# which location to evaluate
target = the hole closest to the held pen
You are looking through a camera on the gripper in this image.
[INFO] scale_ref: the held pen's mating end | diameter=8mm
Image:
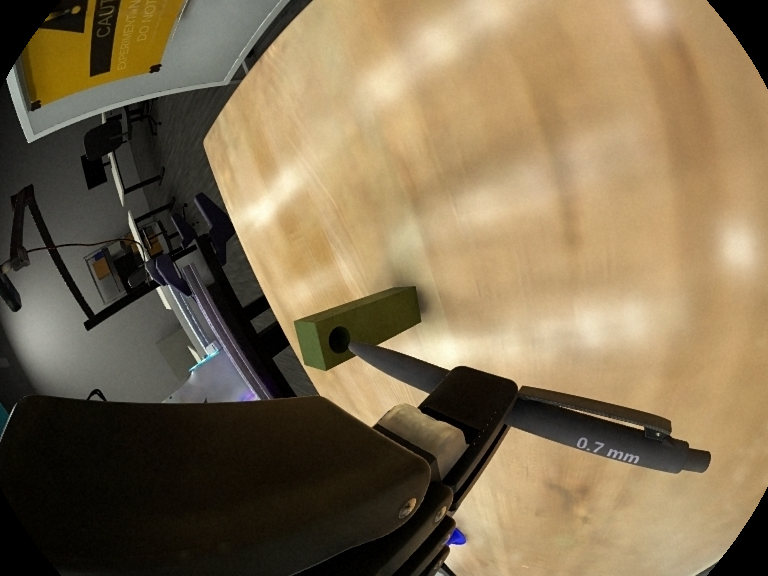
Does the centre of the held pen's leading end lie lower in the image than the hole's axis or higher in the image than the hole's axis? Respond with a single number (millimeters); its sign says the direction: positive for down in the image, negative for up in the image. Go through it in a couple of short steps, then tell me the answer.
Leading end at (351, 345), hole at (339, 340)
Gap along the axis ≈ 12.5 mm
Pushed straight in, it lands at (333, 342)
Its miss has a component of 3.6 px down in the image
Scale that way ≈ 2.12 px/mm
Offset = 3.6 / 2.12 = 1.7 mm
Final answer: 1.7
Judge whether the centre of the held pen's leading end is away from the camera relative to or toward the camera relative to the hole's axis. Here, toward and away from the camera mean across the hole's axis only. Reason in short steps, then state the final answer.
Leading end at (351, 345), hole at (339, 340)
Gap along the axis ≈ 12.5 mm
Pushed straight in, it lands at (333, 342)
Its miss has a component of 5.7 px toward the camera
Scale that way ≈ 1.66 px/mm
Offset = 5.7 / 1.66 = 3.4 mm
Final answer: toward
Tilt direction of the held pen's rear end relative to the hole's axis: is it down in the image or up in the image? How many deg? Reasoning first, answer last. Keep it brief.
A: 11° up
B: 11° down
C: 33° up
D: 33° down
Leading end at (351, 345)
50 mm back along its center line: (450, 385)
If it were straight, that would be at (453, 357)
The difference has a component of 27.7 px down in the image
At about 3.02 px/mm, that's 27.7 / 3.02 = 9.2 mm
Its rear end leans asin(9.2 / 50) = 11° that way, so its leading end points up in the image
Final answer: B
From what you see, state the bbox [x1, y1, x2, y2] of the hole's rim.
[328, 326, 350, 353]
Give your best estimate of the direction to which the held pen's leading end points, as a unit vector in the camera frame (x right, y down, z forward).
[-0.72, -0.14, 0.68]
